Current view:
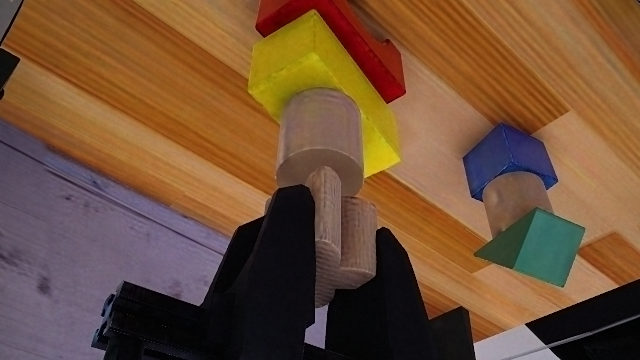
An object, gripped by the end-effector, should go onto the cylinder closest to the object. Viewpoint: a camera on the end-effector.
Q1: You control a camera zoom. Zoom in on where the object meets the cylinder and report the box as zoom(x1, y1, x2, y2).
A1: zoom(200, 60, 430, 290)
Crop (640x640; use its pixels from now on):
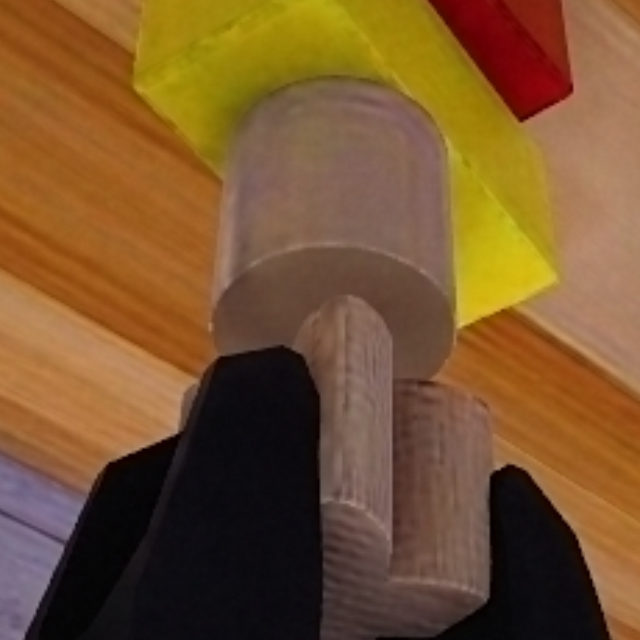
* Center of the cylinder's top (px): (333, 334)
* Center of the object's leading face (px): (336, 404)
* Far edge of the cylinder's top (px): (331, 413)
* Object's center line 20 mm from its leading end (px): (330, 564)
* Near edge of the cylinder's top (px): (335, 243)
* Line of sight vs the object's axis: 51°
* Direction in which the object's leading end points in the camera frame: [0.03, -0.74, 0.67]
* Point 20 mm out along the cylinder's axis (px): (330, 472)
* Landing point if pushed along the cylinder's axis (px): (338, 299)
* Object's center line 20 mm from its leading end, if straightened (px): (333, 563)

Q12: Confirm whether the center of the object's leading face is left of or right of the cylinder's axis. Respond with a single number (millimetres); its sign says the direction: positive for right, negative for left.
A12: 0.5

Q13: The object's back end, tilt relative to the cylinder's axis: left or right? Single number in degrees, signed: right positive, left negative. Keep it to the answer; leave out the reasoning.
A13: -1

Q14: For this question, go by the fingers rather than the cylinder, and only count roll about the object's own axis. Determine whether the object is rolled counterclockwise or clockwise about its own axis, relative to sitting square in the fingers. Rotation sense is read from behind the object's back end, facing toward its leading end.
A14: Clockwise

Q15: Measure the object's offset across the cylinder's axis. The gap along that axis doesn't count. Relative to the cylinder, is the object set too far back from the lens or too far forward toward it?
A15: Too far forward toward the lens, 5.7 mm.

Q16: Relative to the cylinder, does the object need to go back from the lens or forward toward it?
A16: Back from the lens, 5.7 mm.

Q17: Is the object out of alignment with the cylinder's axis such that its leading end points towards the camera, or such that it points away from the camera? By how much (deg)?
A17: Towards, 1°
